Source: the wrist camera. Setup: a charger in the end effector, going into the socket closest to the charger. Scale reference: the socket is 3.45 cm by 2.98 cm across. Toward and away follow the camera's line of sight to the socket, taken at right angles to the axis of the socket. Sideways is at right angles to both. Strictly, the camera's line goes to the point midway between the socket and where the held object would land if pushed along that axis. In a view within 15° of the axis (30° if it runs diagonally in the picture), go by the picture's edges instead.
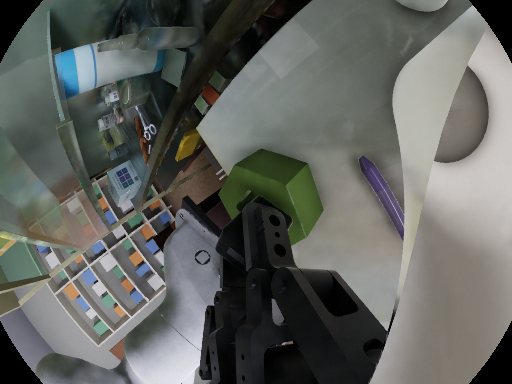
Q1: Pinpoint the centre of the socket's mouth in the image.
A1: x=257, y=214
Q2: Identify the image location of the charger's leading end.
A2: x=270, y=216
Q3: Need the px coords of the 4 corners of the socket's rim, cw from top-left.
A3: x=249, y=188, x=283, y=222, x=264, y=236, x=234, y=207
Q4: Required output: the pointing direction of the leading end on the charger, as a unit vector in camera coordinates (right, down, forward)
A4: [0.46, -0.42, 0.78]
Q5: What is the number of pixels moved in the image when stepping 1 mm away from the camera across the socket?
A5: 0.8
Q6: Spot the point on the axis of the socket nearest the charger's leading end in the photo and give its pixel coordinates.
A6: x=252, y=218
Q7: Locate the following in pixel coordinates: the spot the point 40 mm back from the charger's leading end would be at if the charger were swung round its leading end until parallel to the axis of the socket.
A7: x=231, y=256
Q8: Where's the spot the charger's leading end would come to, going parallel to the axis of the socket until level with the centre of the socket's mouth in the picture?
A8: x=274, y=211
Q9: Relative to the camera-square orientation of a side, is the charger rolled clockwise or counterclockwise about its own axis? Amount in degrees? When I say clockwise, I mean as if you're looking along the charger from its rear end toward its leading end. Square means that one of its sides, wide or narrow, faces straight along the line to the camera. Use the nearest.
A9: Counterclockwise, 3.5°
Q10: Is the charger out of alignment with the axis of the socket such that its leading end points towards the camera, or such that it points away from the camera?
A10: Away
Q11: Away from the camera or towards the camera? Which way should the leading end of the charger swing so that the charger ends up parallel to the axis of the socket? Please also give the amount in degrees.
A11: Towards, 10.2°
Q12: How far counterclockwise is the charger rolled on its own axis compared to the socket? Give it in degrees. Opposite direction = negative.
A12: 10.3
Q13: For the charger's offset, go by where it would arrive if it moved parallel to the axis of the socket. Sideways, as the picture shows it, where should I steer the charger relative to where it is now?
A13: Further left
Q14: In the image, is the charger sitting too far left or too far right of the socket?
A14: Right
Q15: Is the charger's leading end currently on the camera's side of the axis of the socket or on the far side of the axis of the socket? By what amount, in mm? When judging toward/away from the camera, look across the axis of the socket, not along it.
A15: Camera's side, 16.0 mm
